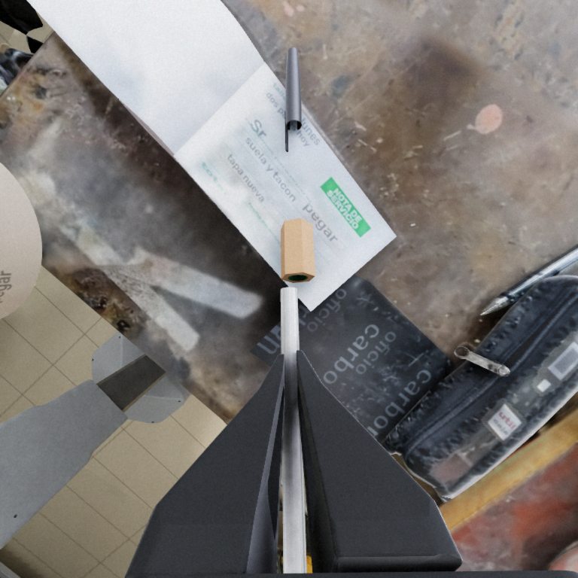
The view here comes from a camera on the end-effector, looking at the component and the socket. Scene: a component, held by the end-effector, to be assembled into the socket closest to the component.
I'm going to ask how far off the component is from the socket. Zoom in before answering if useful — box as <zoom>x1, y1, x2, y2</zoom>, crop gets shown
<zoom>250, 250, 350, 350</zoom>
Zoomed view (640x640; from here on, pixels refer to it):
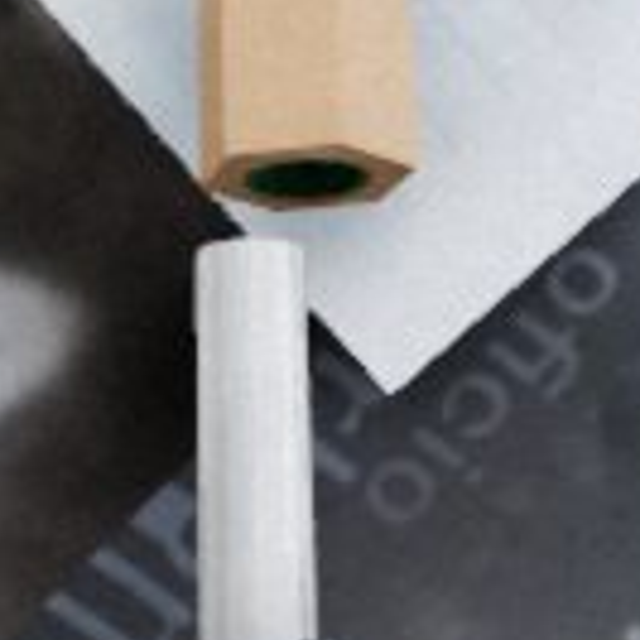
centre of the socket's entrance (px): (307, 180)
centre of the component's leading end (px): (250, 253)
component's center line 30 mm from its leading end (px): (257, 582)
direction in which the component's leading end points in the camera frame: [-0.02, -0.96, 0.27]
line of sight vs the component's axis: 75°
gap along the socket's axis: 7.8 mm
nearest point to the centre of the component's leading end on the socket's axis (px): (309, 257)
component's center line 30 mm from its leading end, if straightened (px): (256, 583)
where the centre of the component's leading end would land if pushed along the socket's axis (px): (248, 174)

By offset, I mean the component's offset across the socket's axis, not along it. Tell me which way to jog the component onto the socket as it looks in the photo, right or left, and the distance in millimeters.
Right, 5.6 millimeters

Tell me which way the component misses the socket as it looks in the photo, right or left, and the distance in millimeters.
Left, 5.6 millimeters

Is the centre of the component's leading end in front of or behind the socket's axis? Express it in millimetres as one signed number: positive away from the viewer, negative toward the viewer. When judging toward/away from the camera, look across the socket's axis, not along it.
-2.2
